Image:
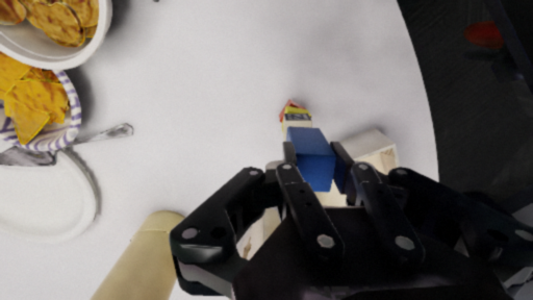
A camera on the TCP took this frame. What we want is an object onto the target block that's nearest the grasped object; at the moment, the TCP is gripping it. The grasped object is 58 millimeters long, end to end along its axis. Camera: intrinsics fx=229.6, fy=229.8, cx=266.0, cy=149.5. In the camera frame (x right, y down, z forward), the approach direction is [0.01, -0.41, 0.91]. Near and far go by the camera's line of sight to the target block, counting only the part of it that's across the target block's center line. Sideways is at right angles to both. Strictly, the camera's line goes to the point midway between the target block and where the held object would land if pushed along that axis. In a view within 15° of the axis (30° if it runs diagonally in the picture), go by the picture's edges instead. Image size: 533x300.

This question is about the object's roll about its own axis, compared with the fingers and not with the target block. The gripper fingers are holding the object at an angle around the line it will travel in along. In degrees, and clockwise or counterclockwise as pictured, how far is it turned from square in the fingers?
4 degrees, clockwise
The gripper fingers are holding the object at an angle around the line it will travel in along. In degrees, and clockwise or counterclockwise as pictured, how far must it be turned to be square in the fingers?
4 degrees, counterclockwise
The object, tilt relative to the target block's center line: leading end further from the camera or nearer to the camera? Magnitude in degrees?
0 degrees
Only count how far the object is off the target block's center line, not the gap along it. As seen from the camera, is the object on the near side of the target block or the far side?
near
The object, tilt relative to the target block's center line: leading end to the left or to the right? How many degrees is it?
0 degrees
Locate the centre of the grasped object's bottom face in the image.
[301, 142]
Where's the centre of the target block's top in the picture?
[298, 132]
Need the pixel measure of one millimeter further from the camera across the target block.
0.8
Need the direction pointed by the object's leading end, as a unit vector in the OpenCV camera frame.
[0.01, -0.41, 0.91]
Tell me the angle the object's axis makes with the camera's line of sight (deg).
24 degrees
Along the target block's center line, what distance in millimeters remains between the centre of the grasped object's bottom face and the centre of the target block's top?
Can't tell exactly from this far: about 24 to 51 mm. A closer look would settle it.
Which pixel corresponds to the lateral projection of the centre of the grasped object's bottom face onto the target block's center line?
[304, 150]
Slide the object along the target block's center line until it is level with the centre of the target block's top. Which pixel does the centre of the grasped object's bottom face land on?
[295, 125]
